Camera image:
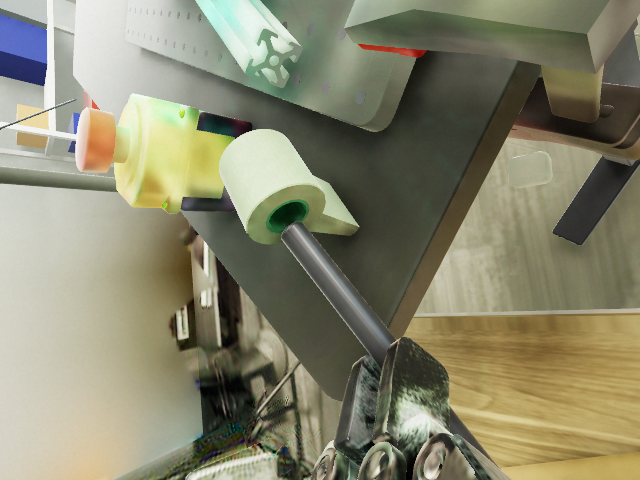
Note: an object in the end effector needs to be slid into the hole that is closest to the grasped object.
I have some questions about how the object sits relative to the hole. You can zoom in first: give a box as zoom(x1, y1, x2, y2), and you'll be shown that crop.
zoom(230, 160, 380, 310)
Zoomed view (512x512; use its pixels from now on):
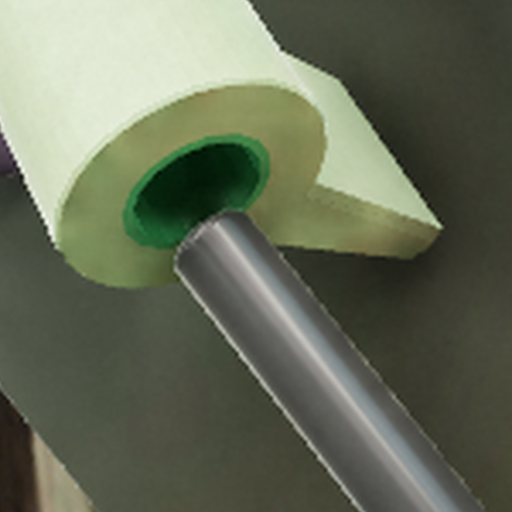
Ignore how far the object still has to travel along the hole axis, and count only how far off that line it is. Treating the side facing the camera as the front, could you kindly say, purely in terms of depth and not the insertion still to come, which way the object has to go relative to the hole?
Toward the front
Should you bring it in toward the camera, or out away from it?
In toward the camera
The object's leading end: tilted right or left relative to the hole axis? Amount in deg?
Left, 8°
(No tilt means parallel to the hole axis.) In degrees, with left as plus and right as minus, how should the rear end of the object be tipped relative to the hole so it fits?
+8°
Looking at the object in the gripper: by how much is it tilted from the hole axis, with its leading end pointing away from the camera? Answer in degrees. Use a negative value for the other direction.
-13
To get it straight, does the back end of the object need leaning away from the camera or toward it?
Toward the camera
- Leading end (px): (205, 233)
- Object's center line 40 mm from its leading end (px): (413, 498)
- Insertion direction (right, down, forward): [-0.45, -0.75, 0.48]
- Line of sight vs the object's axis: 71°
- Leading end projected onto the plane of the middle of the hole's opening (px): (196, 217)
